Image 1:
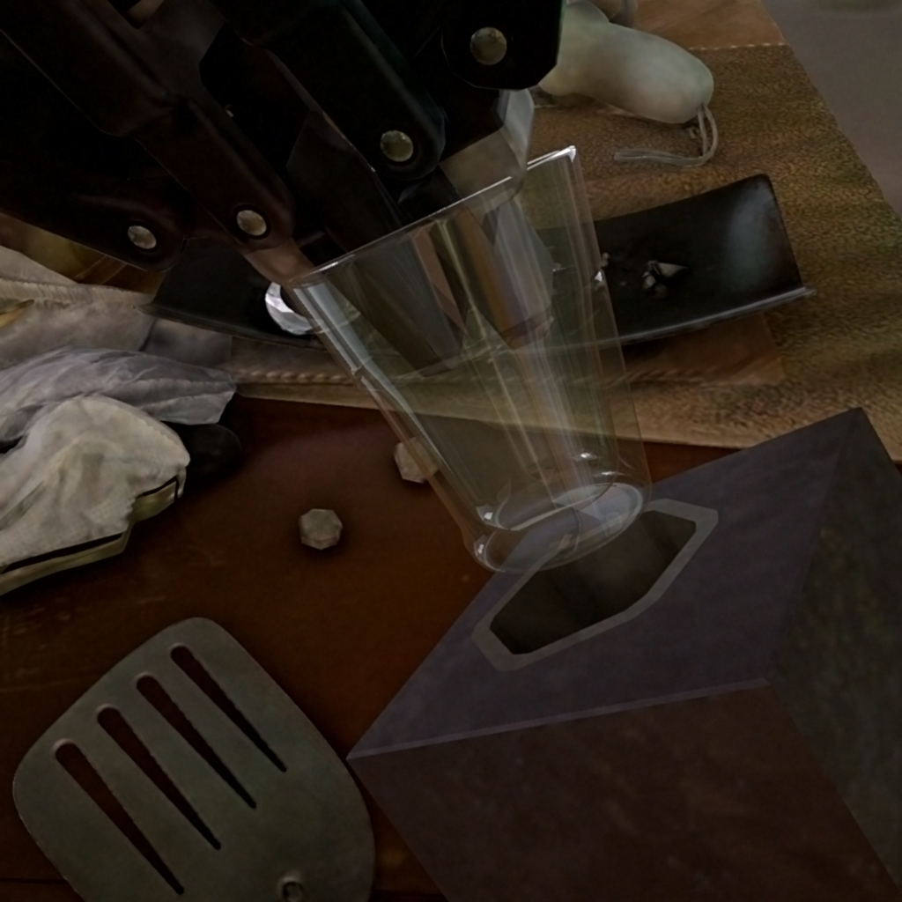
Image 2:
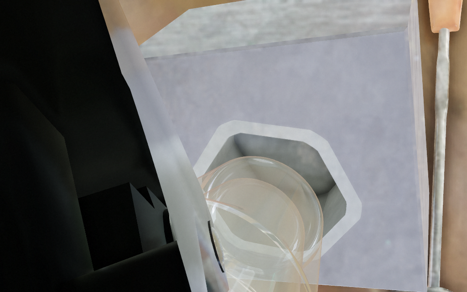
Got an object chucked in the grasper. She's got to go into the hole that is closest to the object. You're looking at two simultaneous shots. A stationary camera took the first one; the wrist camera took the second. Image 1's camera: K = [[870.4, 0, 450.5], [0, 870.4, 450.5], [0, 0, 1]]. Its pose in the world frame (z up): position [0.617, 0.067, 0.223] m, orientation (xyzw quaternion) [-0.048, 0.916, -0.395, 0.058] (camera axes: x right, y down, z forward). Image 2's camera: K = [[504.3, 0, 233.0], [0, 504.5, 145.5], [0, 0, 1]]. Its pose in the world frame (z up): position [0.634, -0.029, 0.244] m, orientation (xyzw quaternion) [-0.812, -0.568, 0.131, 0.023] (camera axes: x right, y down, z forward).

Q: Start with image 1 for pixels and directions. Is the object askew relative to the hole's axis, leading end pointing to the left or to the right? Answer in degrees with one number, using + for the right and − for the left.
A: -8

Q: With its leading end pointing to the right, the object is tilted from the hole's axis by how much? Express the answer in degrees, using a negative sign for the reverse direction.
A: -8

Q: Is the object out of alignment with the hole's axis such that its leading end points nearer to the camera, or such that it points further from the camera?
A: further

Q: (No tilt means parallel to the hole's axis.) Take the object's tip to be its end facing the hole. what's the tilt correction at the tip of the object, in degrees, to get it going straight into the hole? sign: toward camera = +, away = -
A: +7°

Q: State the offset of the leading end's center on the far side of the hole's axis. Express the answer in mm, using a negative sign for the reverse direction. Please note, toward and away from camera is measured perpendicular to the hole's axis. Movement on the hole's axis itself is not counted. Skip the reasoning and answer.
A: -3

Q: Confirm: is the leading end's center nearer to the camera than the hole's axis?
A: yes

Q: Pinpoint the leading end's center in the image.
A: [563, 524]

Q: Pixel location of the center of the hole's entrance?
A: [588, 577]

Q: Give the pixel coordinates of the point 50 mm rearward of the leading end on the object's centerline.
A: [454, 279]

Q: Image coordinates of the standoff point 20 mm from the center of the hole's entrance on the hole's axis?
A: [533, 492]

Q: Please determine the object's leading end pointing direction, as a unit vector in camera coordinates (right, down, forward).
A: [0.41, 0.87, 0.27]

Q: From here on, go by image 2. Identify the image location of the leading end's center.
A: [261, 212]

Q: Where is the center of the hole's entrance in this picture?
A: [271, 195]

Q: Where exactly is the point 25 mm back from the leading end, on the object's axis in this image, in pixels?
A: [231, 259]

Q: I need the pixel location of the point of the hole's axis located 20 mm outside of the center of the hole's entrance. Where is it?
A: [252, 237]

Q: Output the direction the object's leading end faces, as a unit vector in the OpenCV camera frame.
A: [0.35, -0.34, 0.88]

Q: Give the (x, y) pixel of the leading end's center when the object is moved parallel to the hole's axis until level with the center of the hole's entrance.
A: [273, 187]

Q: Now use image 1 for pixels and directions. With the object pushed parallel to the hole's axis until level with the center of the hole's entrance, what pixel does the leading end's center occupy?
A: [597, 577]
